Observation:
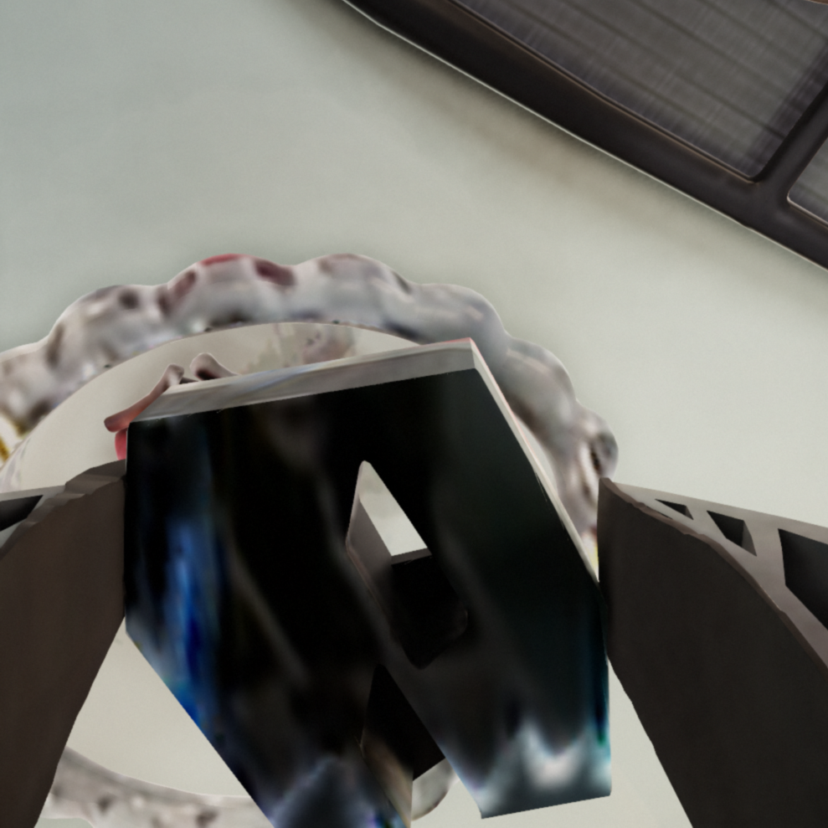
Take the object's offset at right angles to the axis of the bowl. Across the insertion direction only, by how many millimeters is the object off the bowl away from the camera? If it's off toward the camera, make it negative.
-11.9 mm
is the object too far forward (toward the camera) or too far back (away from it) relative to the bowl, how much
too far forward, 11.9 mm
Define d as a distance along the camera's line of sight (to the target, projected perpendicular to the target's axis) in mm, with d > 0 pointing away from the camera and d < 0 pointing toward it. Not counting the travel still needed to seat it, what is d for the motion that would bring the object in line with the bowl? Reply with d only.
11.9
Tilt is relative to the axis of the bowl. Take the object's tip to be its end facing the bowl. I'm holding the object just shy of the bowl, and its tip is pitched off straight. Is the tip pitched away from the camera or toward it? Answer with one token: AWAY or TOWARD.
AWAY
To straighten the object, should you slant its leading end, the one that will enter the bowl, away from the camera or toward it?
toward
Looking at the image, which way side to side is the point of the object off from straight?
Right
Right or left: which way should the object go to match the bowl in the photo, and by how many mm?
Left, 11.5 mm
